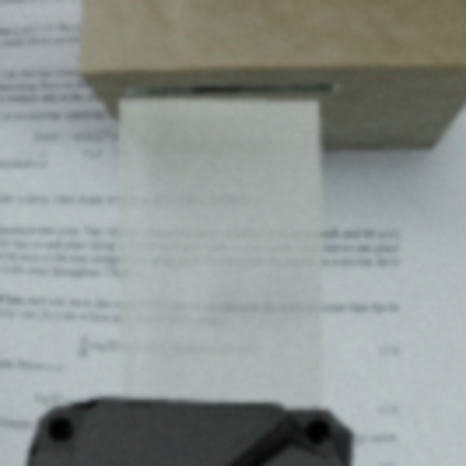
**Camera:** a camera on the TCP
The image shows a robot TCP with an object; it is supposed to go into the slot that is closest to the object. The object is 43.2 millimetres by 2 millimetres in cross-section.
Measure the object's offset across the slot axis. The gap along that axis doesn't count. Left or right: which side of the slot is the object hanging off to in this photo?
left
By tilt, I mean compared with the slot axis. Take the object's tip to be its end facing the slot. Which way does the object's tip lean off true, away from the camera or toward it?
Toward
